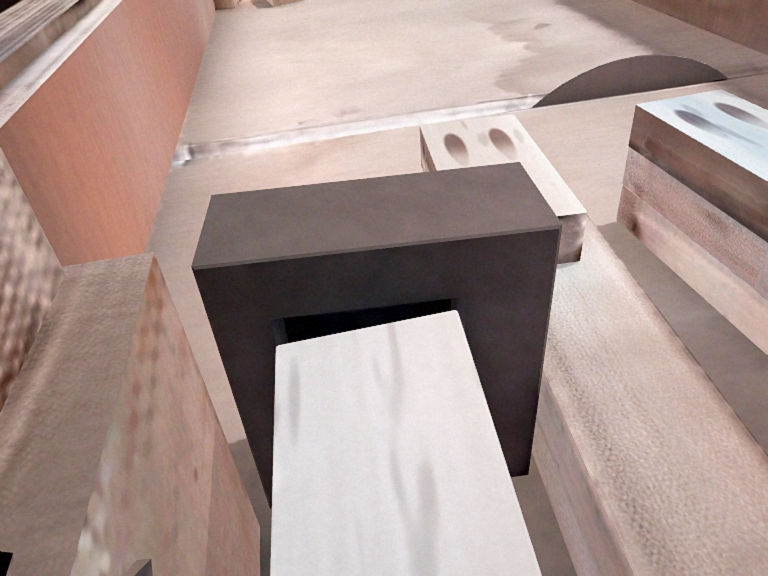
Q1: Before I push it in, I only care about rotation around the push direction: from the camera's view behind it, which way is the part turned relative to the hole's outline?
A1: Counterclockwise
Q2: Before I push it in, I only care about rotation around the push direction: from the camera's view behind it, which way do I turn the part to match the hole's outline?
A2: Clockwise
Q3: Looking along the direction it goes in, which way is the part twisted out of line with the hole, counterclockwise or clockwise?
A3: It's twisted 6° counterclockwise out of line.
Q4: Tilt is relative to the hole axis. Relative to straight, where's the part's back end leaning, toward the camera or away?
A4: It's leaning away from the camera.
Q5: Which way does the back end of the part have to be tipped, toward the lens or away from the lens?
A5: Toward the lens
